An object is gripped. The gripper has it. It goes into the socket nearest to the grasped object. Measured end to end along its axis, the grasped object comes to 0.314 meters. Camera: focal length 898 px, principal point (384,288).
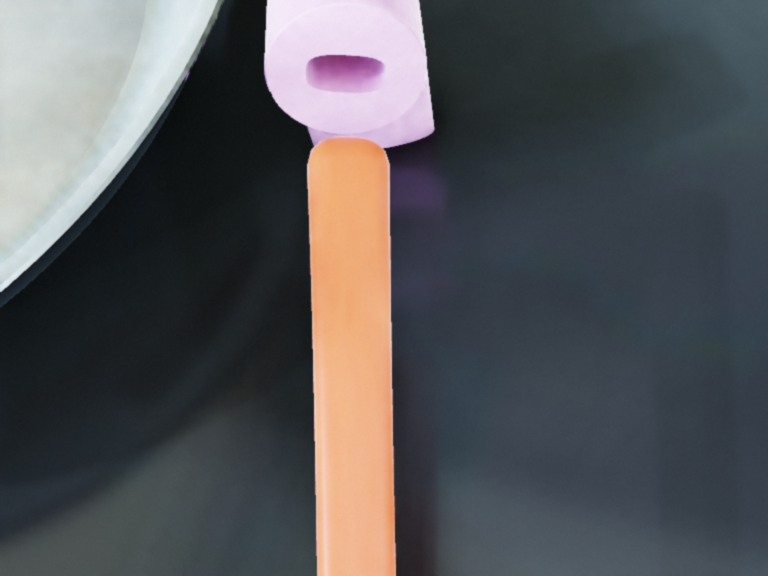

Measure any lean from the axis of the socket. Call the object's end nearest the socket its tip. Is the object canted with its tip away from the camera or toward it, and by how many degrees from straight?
Tip toward the camera, 20°
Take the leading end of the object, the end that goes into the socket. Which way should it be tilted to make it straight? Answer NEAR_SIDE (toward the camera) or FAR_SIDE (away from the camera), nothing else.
FAR_SIDE
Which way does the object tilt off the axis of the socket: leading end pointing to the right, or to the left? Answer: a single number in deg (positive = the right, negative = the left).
1
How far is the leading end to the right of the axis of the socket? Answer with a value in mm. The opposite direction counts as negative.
0
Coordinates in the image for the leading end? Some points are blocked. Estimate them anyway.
(347,140)
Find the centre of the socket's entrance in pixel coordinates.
(346,74)
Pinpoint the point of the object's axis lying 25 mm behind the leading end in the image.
(350,256)
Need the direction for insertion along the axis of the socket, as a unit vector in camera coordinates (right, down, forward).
[-0.05, -0.79, 0.61]
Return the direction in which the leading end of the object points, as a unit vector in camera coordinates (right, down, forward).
[-0.03, -0.95, 0.30]
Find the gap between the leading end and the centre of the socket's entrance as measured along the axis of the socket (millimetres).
21
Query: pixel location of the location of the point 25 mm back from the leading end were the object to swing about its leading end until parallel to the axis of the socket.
(351,233)
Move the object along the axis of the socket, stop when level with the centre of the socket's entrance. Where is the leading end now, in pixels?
(345,74)
